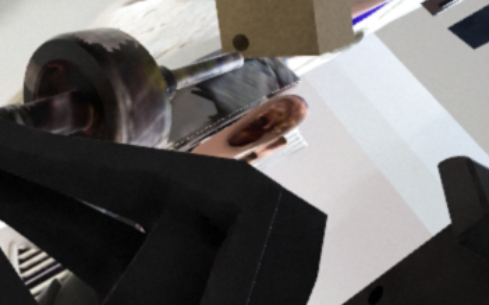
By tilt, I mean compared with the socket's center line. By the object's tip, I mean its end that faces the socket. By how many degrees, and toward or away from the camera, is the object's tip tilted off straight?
5.2 degrees, away from the camera.
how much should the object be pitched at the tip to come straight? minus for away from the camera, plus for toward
+5.2°
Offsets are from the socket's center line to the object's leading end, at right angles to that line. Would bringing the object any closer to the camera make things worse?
Yes
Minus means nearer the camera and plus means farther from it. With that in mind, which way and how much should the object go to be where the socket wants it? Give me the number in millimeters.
+4.7 mm
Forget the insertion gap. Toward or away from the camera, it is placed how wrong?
Too much toward the camera
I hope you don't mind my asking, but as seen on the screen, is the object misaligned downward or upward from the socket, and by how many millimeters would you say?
Downward, 6.9 mm
